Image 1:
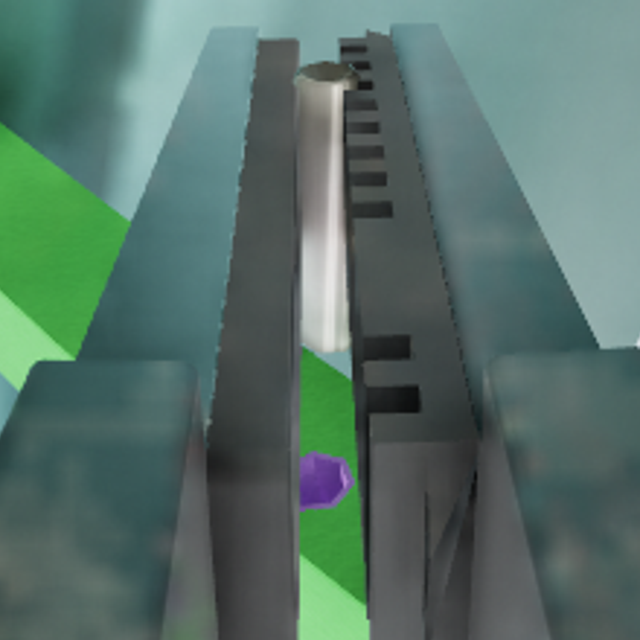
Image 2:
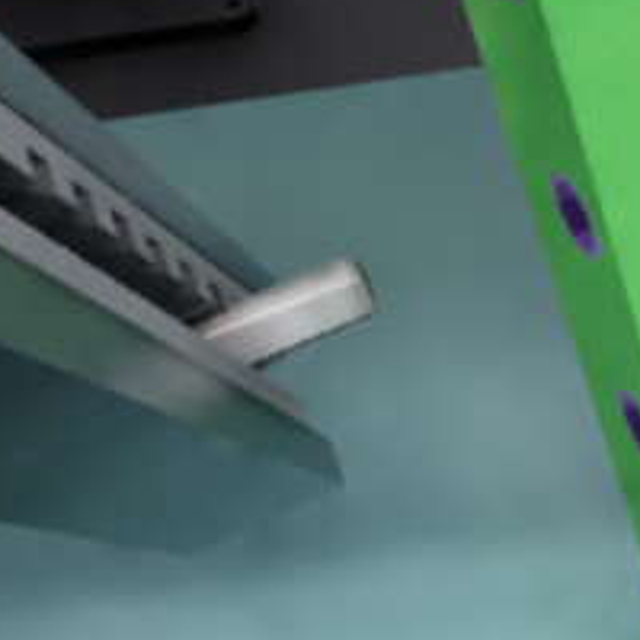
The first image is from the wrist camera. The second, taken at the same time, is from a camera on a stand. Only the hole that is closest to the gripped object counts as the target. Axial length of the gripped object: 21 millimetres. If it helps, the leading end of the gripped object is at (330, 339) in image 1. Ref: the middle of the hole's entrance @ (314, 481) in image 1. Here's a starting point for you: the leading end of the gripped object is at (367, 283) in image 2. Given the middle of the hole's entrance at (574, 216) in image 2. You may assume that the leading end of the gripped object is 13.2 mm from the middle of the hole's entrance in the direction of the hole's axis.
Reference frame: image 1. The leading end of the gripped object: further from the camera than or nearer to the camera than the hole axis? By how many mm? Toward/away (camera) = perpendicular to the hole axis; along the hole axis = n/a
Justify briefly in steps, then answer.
Image 1: leading end at (330, 339), hole at (314, 481)
Image 2: leading end at (367, 283), hole at (574, 216)
Let g be the gap along the axis, d the offset away from image 1's camera, and s the offset to the right in image 1
s ≈ 2.9 mm
In image 1 it looks 10.0 mm out along the axis: 0.65 g + 0.76 d - 0.02 s = 10.0
In image 2 it looks 13.5 mm out along the axis: 0.97 g + 0.23 d + 0.13 s = 13.5
Solving: g = 13.0 mm, d = 2.1 mm
Final answer: further, 2.1 mm
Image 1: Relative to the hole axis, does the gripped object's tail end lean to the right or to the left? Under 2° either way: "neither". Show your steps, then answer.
Leading end at (330, 339)
20 mm back along its center line: (326, 85)
If it were straight, that would be at (296, 112)
The difference has a component of 35.2 px to the right
At about 15.5 px/mm, that's 35.2 / 15.5 = 2.3 mm
Its tail end leans asin(2.3 / 20) = 7° that way, so its leading end points to the left
Final answer: right
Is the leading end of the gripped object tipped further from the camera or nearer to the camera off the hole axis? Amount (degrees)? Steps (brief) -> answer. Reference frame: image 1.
Leading end at (330, 339)
20 mm back along its center line: (326, 85)
If it were straight, that would be at (296, 112)
The difference has a component of 26.7 px further from the camera
At about 8.44 px/mm, that's 26.7 / 8.44 = 3.2 mm
Its tail end leans asin(3.2 / 20) = 9° that way, so its leading end points nearer to the camera
Final answer: nearer, 9°
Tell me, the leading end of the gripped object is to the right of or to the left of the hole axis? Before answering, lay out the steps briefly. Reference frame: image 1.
Leading end at (330, 339), hole at (314, 481)
Gap along the axis ≈ 13.2 mm
Pushed straight in, it lands at (348, 457)
Its miss has a component of 36.9 px to the right
Scale that way ≈ 12.88 px/mm
Offset = 36.9 / 12.88 = 2.9 mm
Final answer: right
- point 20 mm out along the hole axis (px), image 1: (281, 293)
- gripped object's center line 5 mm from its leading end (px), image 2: (294, 314)
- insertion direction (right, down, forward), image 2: [0.90, -0.41, 0.14]
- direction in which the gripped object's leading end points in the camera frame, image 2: [0.92, -0.39, -0.06]
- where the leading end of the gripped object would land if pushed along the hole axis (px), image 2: (552, 199)
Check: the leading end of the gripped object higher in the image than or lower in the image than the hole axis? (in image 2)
higher
